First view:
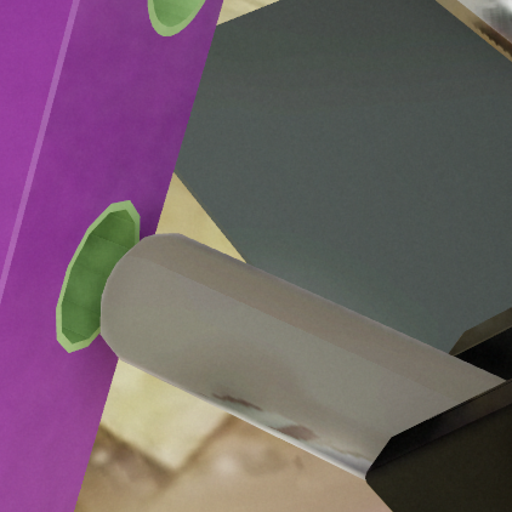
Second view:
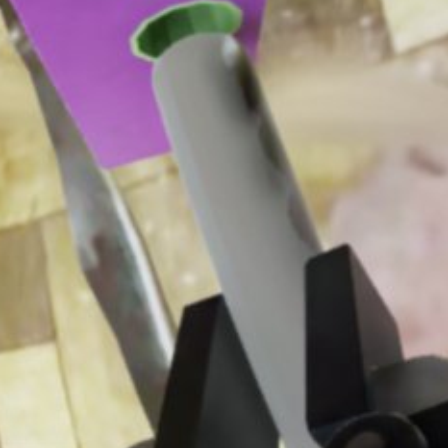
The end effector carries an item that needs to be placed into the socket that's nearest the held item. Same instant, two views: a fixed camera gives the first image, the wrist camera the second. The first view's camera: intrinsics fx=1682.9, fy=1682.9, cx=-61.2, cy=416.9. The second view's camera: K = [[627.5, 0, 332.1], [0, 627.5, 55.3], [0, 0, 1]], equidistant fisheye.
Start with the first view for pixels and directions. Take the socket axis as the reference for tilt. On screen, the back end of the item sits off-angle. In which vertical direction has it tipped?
Down
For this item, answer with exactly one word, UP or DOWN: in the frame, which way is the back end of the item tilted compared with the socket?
DOWN
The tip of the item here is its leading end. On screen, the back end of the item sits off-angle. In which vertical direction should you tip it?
Up
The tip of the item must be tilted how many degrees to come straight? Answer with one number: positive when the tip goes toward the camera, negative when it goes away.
-2°
